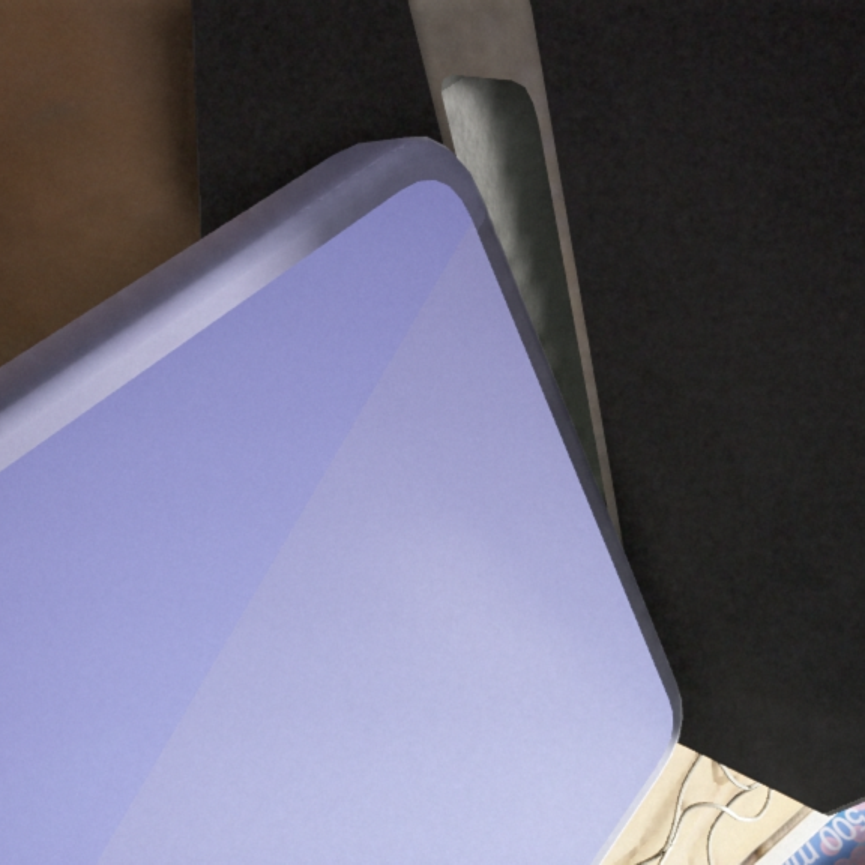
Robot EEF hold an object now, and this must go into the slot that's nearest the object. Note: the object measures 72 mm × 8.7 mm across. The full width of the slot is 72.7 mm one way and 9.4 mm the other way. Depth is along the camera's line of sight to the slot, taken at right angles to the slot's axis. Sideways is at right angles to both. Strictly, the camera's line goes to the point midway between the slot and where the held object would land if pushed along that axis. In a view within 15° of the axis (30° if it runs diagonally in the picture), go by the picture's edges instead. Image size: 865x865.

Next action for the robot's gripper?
Turn the object 12.1° clockwise, as seen from its rear end. Move the object 3.3 mm left and 2.4 mm farther from the camera. Then push it straight in.
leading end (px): [567, 471]
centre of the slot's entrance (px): [557, 433]
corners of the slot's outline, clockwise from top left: [436, 73], [531, 81], [636, 669], [572, 640]
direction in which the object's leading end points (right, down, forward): [0.60, -0.60, 0.53]
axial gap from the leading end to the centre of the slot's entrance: 4.2 mm
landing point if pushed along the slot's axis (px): [591, 444]
